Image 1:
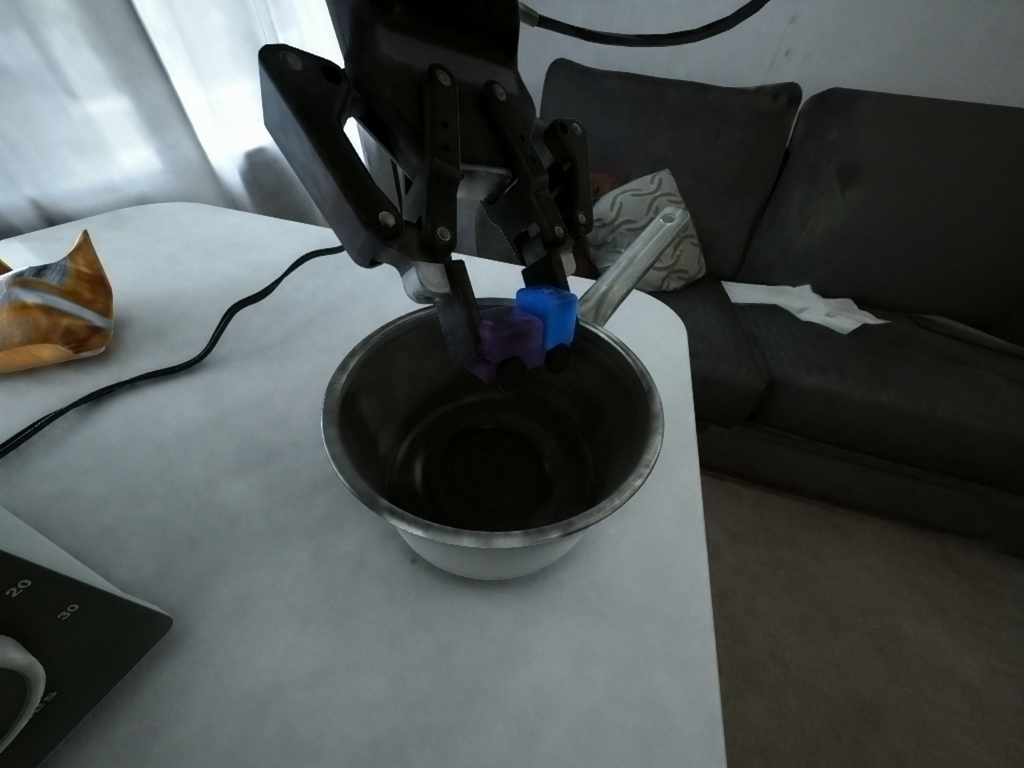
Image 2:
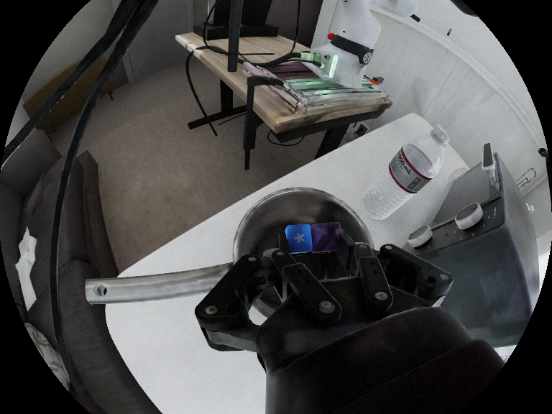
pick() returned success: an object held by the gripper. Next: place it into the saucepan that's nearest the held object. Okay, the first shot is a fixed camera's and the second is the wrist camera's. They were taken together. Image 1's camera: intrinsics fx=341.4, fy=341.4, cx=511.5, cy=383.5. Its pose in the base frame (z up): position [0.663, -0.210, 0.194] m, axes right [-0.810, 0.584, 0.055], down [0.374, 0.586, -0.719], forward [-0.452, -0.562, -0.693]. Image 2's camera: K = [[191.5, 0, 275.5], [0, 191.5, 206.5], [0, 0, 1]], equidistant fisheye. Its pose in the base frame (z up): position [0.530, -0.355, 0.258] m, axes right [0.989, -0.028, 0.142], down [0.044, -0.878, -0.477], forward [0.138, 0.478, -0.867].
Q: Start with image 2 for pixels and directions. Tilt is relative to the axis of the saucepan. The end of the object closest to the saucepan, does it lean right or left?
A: It leans right.
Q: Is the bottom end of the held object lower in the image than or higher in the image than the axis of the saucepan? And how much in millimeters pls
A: Higher, 8 mm
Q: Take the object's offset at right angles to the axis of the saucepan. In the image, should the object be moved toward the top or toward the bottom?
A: Bottom
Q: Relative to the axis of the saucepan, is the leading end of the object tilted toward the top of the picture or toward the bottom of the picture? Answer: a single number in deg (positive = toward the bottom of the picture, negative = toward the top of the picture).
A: -11.5
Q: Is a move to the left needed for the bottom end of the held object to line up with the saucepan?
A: No
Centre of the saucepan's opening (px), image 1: (497, 379)
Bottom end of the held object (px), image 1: (519, 371)
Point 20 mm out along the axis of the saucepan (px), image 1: (498, 346)
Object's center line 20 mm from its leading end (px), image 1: (522, 330)
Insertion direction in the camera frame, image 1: [-0.05, 0.72, 0.69]
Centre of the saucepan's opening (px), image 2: (312, 252)
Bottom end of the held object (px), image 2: (308, 241)
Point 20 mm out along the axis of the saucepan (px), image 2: (319, 246)
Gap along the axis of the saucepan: 8 mm
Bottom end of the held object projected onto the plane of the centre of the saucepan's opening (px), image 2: (306, 244)
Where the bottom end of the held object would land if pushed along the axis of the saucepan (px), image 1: (518, 385)
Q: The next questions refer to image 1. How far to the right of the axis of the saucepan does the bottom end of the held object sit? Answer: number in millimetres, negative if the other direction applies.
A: 10
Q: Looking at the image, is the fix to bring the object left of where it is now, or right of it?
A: The fix is to bring it left.
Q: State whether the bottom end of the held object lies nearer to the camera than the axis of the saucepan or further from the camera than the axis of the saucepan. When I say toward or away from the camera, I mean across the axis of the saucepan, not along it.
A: Nearer
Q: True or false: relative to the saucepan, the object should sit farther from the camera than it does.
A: True
